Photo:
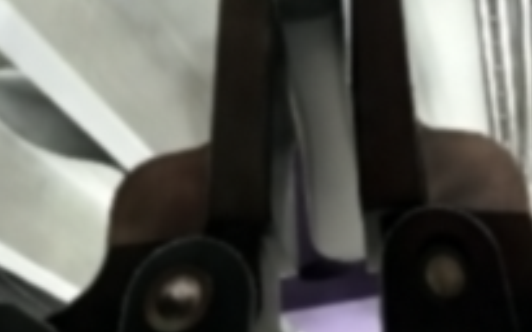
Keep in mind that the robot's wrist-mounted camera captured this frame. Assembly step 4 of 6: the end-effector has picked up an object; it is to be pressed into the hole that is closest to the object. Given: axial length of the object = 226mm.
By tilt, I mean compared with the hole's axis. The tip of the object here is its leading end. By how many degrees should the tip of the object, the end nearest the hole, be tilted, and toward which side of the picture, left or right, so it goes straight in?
11.2° to the right

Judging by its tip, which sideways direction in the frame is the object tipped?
Left

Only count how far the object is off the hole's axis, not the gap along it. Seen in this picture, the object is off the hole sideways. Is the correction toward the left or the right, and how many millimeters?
Toward the left, 9.5 mm

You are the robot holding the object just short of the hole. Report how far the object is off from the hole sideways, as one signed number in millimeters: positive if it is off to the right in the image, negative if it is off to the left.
+9.5 mm

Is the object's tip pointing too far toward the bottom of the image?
No

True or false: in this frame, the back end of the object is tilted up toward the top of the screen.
False
